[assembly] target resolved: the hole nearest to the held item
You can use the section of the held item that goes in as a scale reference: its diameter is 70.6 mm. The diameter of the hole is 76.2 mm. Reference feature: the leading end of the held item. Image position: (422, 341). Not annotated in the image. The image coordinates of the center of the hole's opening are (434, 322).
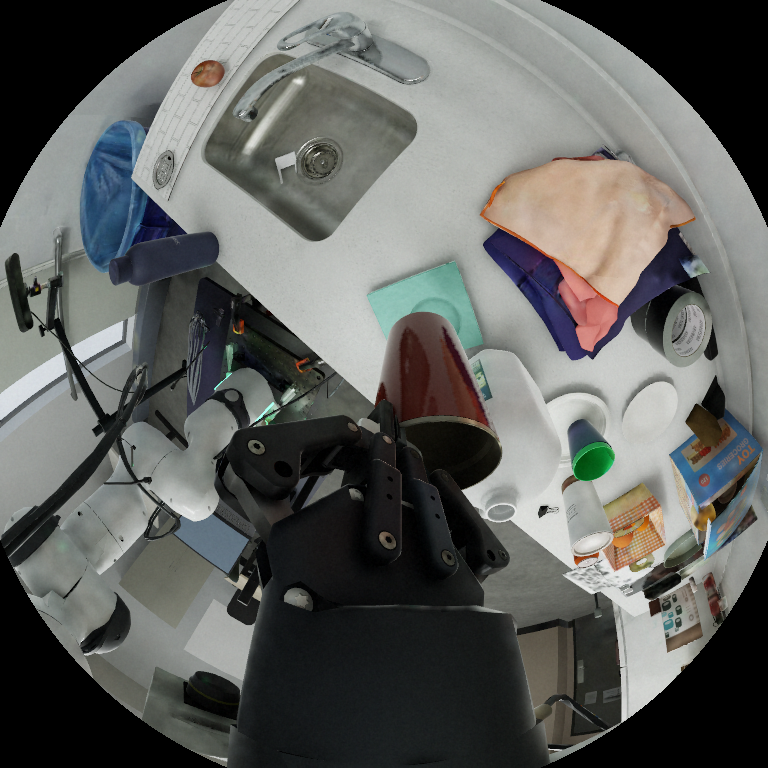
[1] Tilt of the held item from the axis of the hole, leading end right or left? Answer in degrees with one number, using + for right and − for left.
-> -14
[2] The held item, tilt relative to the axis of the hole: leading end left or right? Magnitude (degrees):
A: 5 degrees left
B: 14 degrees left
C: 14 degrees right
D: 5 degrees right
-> B
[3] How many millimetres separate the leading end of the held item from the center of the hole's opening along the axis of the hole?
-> Unclear at this size: probably 107 to 151 mm. A closer look would help.
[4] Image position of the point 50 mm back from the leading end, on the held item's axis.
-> (425, 374)
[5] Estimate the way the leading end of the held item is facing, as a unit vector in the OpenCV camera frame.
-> [0.05, -0.66, 0.75]
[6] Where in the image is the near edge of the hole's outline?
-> (442, 298)
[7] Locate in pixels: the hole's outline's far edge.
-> (427, 345)
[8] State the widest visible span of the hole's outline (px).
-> 52 px
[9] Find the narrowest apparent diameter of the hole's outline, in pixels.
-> 49 px
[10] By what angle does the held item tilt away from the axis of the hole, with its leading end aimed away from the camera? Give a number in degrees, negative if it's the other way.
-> -10
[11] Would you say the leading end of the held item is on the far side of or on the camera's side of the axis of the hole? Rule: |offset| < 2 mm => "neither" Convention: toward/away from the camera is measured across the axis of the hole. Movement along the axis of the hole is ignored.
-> camera's side
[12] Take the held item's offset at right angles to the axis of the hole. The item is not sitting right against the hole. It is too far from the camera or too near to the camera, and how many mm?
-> Too near to the camera, by 20.4 mm.
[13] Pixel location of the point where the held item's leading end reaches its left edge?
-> (388, 335)
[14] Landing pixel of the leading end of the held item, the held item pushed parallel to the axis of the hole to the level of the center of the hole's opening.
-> (433, 308)
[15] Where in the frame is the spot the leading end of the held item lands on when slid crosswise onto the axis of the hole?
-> (423, 361)
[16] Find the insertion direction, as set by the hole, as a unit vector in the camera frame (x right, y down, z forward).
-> [0.24, -0.47, 0.85]
